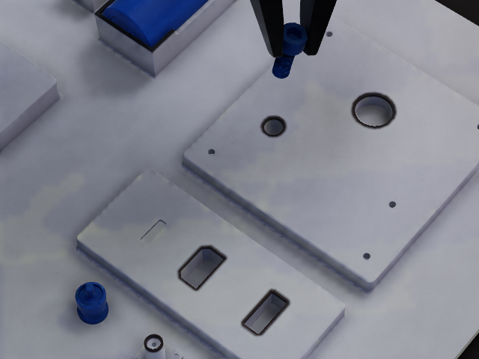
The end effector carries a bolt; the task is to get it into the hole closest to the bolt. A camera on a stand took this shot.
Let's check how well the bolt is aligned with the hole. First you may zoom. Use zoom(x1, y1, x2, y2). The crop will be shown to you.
zoom(180, 10, 350, 180)
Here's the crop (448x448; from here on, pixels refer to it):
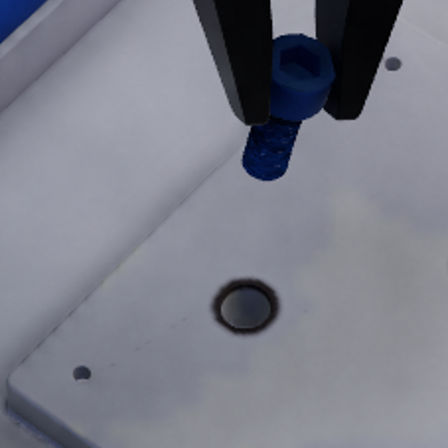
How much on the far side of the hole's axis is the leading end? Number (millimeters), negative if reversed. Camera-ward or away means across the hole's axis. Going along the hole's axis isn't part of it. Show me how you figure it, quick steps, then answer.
Leading end at (263, 164), hole at (245, 306)
Gap along the axis ≈ 43.9 mm
Pushed straight in, it lands at (259, 311)
Its miss has a component of 5.2 px to the near side
Scale that way ≈ 4.52 px/mm
Offset = 5.2 / 4.52 = 1.2 mm
So: -1.2
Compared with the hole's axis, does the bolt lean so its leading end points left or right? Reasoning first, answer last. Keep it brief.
Leading end at (263, 164)
20 mm back along its center line: (288, 93)
If it were straight, that would be at (265, 92)
The difference has a component of 23.0 px right
At about 6.03 px/mm, that's 23.0 / 6.03 = 3.8 mm
Its back end leans asin(3.8 / 20) = 11° that way, so its leading end points left
So: left
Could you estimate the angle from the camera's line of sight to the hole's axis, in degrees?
35 degrees
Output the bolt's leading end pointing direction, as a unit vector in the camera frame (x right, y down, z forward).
[-0.18, 0.54, 0.82]
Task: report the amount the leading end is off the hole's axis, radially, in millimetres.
2.8 mm
